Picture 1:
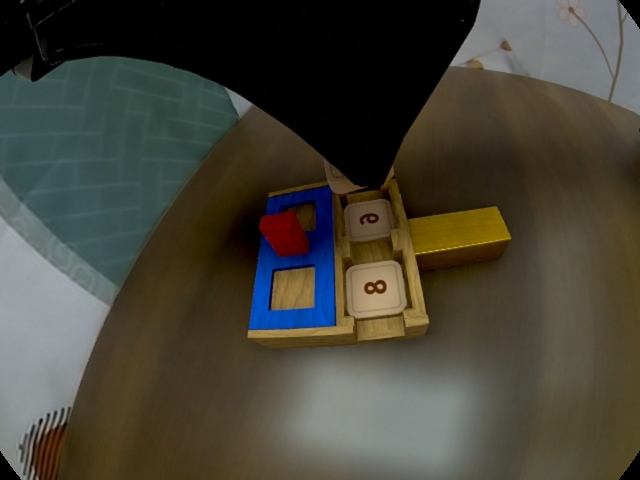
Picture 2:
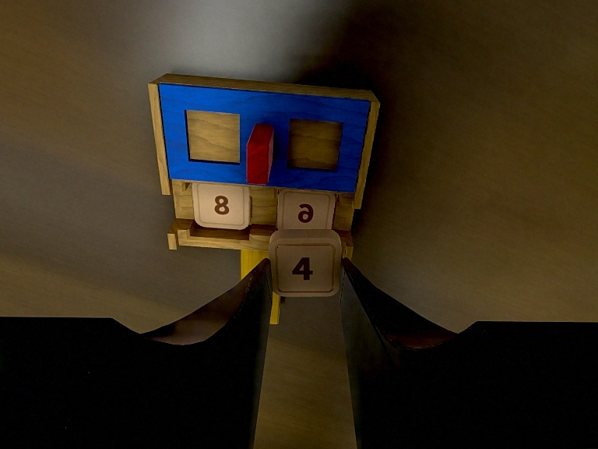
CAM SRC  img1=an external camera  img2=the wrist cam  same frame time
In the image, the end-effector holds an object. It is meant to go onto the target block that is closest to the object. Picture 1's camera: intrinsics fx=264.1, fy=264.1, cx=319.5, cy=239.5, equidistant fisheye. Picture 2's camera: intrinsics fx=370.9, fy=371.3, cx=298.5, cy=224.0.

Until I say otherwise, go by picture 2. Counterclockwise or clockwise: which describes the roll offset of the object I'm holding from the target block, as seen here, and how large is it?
Counterclockwise, 5°.

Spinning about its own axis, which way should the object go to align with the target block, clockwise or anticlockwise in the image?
It should go clockwise.

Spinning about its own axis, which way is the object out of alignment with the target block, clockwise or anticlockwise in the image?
It's out anticlockwise.

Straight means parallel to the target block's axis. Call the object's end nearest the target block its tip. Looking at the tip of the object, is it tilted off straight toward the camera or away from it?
Away

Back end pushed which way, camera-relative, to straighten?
Away from the camera.

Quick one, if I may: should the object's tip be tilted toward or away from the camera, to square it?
Toward
